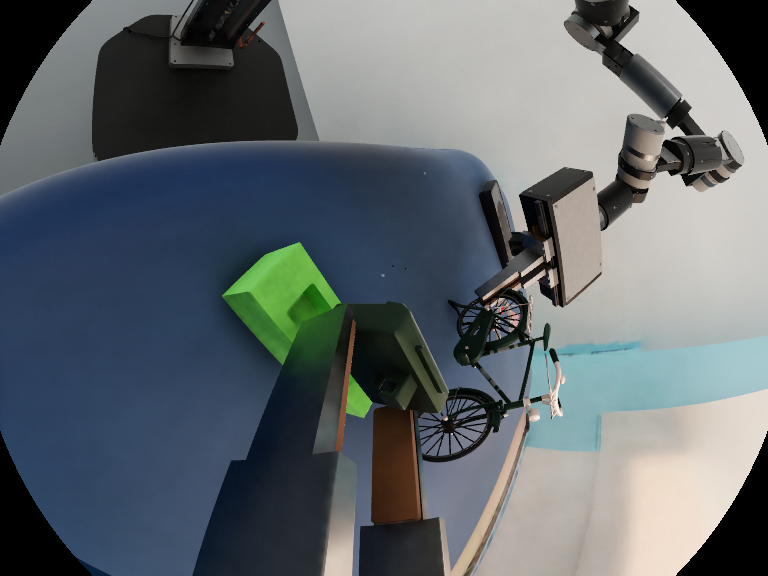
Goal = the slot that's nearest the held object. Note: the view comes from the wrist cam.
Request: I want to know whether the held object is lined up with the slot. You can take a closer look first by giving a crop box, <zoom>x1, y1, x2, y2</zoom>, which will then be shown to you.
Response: <zoom>250, 200, 480, 430</zoom>
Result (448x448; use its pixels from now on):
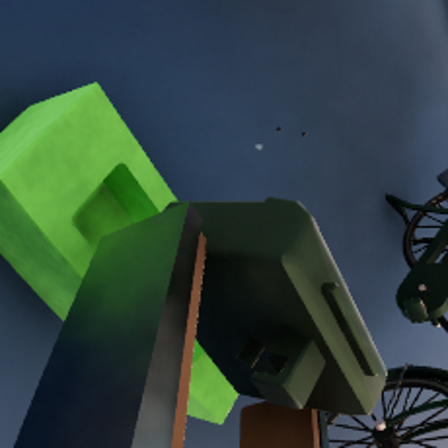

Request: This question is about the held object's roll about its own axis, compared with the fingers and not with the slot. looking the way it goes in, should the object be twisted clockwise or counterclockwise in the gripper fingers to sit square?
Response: counterclockwise

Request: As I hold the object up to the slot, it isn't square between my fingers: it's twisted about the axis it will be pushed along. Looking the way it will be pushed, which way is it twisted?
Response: Clockwise

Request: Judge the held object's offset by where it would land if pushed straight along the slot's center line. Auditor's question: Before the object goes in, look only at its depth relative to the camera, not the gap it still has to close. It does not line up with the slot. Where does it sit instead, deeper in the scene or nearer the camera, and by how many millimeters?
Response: Nearer the camera, 1 mm

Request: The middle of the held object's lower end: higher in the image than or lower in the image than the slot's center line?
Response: lower

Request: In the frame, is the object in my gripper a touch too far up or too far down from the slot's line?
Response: down

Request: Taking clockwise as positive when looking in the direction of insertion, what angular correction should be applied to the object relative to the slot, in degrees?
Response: -3°

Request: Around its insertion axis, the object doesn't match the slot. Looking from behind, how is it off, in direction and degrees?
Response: Clockwise by 3°

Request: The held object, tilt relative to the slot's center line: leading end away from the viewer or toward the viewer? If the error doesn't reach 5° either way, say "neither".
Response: neither
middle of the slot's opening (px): [159, 269]
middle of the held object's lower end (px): [205, 305]
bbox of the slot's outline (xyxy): [68, 159, 230, 364]
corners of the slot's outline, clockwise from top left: [121, 159], [230, 306], [195, 364], [68, 219]
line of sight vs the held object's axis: 47°
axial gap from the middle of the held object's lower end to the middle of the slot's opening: 16 mm
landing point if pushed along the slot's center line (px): [153, 299]
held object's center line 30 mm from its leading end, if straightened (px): [342, 319]
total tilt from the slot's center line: 0°
